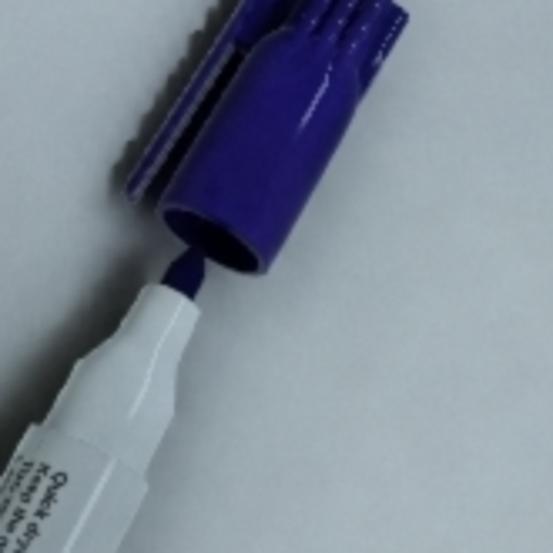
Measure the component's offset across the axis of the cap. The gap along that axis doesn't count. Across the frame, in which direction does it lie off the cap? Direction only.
left
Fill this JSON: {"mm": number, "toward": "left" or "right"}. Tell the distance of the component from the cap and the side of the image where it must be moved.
{"mm": 0.8, "toward": "right"}
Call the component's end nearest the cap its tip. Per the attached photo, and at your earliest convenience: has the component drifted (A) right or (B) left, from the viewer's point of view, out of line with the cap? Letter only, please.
B
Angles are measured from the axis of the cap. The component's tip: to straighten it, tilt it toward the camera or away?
Toward, by 5°.
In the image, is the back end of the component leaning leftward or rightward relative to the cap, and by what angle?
Rightward, 2°
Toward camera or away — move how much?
2.1 mm away from the camera.
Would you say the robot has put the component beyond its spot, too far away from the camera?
No
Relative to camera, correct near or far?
Far
